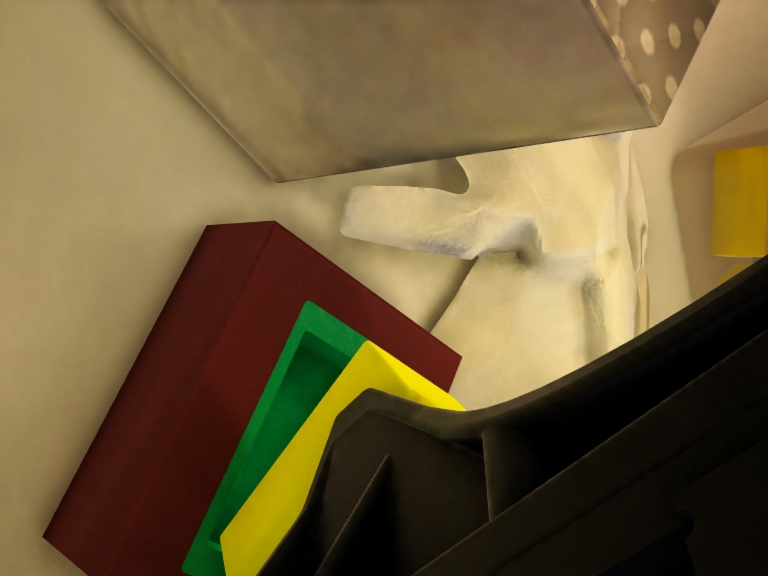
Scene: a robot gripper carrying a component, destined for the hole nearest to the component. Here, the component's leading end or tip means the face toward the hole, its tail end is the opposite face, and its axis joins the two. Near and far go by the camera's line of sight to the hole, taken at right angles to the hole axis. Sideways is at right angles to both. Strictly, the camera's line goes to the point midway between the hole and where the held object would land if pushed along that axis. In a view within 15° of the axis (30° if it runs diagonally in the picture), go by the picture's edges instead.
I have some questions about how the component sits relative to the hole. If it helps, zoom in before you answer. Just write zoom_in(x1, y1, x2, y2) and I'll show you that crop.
zoom_in(70, 106, 540, 576)
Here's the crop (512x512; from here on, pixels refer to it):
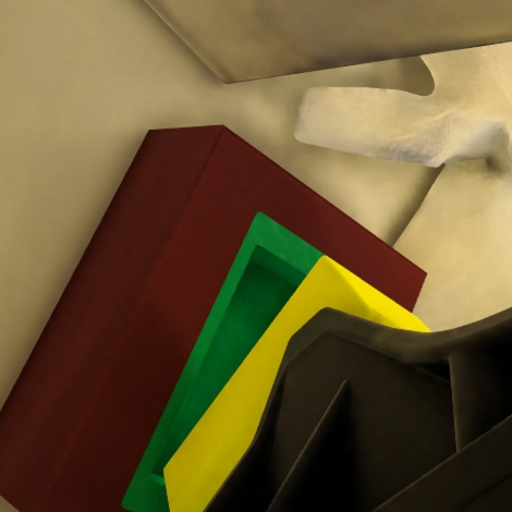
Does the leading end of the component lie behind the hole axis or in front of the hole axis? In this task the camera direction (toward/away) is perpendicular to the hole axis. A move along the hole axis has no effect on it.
in front
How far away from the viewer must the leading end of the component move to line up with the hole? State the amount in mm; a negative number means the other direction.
6.0
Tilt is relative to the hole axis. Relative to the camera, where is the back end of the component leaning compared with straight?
Toward the camera
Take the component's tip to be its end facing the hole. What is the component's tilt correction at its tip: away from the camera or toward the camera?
The tip needs 17° toward the camera.
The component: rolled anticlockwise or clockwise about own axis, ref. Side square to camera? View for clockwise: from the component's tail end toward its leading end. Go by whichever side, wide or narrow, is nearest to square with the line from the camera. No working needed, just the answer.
anticlockwise
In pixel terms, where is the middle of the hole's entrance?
(250, 379)
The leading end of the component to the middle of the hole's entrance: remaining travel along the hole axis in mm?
24.4 mm
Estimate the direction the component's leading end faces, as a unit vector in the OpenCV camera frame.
[-0.29, -0.26, 0.92]
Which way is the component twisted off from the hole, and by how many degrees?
Clockwise, 2°
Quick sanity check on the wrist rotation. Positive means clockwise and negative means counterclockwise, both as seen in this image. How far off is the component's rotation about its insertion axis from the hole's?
2°
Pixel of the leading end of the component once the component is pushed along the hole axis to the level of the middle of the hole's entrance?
(232, 372)
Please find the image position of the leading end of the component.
(293, 392)
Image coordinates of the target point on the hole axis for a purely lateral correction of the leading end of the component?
(312, 399)
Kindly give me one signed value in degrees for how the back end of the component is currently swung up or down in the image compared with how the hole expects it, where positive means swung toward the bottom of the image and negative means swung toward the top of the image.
+21°
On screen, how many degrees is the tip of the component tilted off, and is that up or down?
21°, up
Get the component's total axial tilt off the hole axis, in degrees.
27 degrees
